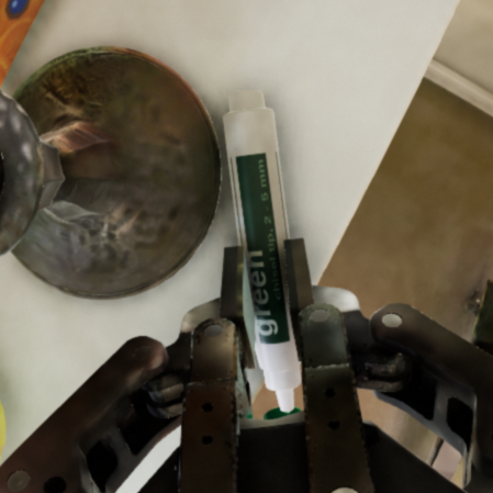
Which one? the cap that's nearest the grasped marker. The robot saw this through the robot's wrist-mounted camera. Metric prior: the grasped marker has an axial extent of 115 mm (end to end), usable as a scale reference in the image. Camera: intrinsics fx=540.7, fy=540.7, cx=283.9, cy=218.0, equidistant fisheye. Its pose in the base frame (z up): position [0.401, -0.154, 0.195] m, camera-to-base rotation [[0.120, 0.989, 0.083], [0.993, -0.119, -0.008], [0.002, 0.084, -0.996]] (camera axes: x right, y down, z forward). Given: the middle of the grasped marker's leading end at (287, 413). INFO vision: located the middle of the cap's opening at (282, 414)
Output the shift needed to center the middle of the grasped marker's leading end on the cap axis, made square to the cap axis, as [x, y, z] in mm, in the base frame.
[0.0, -2.0, -2.3]

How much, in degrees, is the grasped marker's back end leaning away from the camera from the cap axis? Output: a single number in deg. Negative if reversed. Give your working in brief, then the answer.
If it were straight, the grasped marker would be seen about 65° from end-on
It's seen about 63° from end-on
Its back end leans 65 - 63 = 2° closer to the camera, so its leading end points farther from the camera
Final answer: -2

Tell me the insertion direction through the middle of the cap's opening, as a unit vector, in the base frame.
[1.00, 0.00, 0.00]

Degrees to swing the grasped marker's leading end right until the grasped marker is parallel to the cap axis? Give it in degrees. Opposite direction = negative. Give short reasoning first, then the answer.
Leading end at (287, 413)
50 mm back along its center line: (270, 283)
If it were straight, that would be at (270, 282)
The difference has a component of 0.6 px left
At about 2.91 px/mm, that's 0.6 / 2.91 = 0.2 mm
Its back end leans asin(0.2 / 50) = 0° that way
Final answer: 0

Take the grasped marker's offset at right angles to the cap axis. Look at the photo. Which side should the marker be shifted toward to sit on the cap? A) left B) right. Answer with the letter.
A

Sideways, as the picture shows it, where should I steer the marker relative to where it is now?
Further left

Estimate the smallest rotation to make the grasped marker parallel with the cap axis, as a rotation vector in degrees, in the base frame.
[0, -2, 0]

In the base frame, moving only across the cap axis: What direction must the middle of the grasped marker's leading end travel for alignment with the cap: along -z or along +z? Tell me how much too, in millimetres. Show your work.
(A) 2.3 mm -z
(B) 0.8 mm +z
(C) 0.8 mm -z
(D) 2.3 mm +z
Move right ≈ -1.8 mm, along [0.00, 1.00, -0.05]
Move farther from the camera ≈ 2.4 mm, along [0.00, -0.05, -1.00]
z: -1.8 × -0.05 + 2.4 × -1.0 = -2.3 mm
Final answer: A

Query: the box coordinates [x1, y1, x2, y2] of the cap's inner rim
[265, 406, 300, 422]

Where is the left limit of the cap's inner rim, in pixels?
(265, 416)

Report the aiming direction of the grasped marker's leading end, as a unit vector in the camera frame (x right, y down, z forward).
[0.12, 0.99, 0.11]

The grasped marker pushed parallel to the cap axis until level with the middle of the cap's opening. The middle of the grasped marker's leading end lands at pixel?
(288, 416)
